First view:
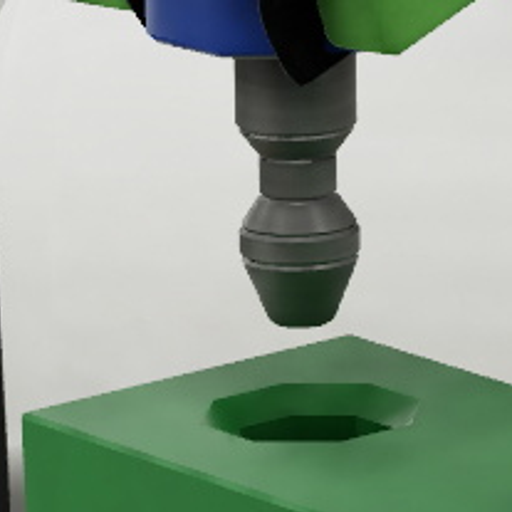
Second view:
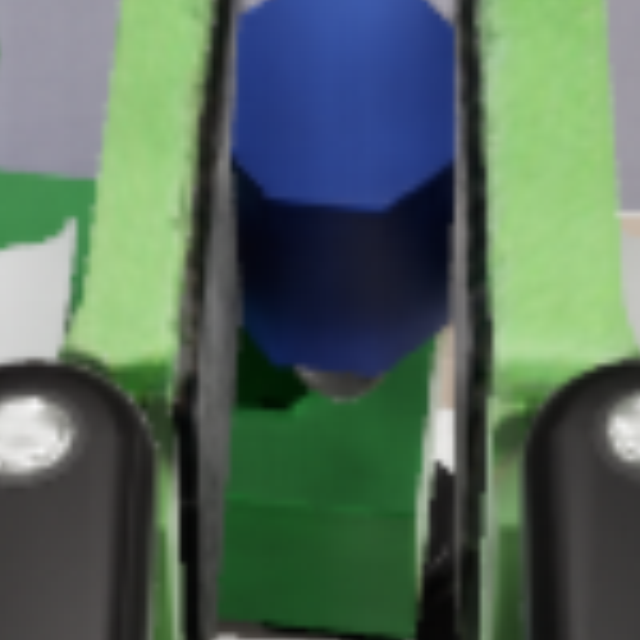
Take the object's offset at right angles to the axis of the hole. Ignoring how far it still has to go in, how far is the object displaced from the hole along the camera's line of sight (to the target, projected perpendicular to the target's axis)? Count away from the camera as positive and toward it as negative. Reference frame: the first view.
+7.1 mm
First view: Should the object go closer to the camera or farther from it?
Closer
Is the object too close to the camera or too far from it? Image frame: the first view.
Too far
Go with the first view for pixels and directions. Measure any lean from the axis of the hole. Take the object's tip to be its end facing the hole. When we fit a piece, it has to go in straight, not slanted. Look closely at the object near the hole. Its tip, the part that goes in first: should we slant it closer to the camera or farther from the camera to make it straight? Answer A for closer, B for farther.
B
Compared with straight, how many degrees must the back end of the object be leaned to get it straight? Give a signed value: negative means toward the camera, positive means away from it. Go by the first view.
-2°
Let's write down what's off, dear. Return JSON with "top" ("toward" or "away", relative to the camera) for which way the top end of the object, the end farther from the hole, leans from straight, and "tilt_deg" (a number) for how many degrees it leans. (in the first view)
{"top": "away", "tilt_deg": 2}
